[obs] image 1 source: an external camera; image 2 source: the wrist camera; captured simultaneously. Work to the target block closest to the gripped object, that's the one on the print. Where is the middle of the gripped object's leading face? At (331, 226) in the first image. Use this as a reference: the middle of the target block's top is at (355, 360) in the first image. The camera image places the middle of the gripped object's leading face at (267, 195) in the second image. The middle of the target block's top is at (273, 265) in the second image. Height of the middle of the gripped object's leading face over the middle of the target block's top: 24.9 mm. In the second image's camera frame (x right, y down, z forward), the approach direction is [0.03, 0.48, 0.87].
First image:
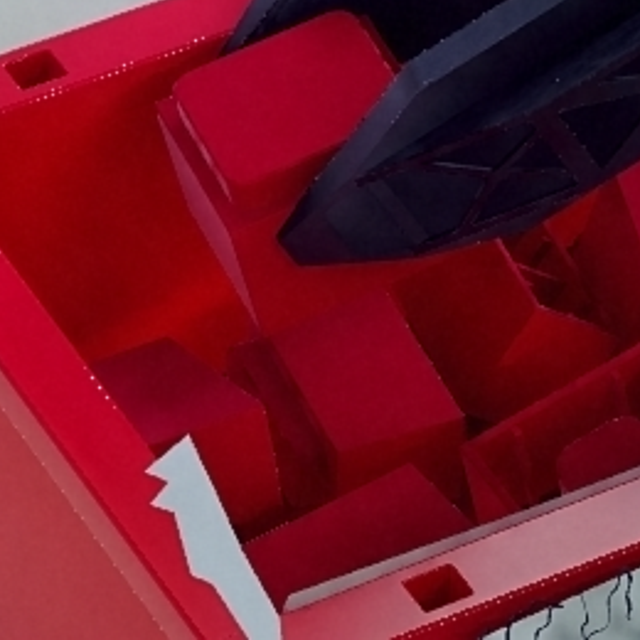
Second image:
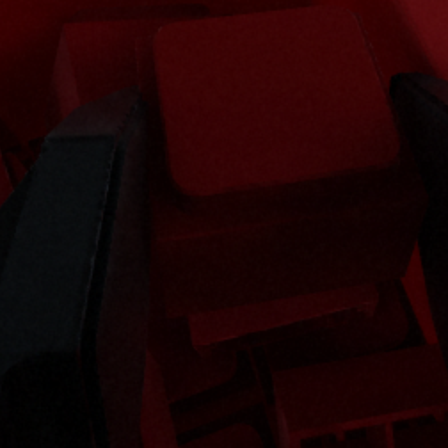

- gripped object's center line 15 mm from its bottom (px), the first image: (305, 142)
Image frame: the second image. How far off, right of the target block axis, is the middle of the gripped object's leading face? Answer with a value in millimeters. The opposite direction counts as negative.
0.1
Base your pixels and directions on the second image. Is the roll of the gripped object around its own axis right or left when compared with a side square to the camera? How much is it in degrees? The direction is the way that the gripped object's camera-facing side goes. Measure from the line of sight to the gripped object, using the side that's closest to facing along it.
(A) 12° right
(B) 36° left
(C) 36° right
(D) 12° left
A
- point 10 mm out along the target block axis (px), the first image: (357, 306)
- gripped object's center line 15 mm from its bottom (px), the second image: (269, 130)
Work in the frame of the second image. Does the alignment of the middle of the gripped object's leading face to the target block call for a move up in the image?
no
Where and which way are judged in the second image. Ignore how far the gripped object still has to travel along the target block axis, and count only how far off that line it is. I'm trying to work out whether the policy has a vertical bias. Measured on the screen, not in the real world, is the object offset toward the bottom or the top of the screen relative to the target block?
Top
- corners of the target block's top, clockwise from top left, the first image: (246, 304), (375, 269), (466, 416), (335, 454)
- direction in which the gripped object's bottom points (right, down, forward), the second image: [-0.04, 0.68, 0.73]
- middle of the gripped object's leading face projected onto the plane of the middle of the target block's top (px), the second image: (274, 243)
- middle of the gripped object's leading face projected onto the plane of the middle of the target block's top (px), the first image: (328, 362)
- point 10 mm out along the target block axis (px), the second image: (271, 249)
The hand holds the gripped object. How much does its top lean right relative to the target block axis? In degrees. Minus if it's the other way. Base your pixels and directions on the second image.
4
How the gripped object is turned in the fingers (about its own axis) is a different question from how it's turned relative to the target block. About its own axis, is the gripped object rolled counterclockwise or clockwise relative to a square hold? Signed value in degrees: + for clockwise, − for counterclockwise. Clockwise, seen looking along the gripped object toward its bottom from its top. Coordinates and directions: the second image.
-7
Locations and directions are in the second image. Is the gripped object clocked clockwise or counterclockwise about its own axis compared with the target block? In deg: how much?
2° clockwise
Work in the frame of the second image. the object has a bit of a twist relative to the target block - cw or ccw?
cw
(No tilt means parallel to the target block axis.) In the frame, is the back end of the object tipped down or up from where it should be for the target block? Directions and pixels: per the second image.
up
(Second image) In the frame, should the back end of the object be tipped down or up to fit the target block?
down
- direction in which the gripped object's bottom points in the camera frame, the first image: [0.24, 0.74, 0.63]
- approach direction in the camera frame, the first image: [-0.01, 0.75, 0.67]
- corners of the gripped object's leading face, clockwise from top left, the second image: (147, 124), (346, 97), (405, 277), (167, 319)
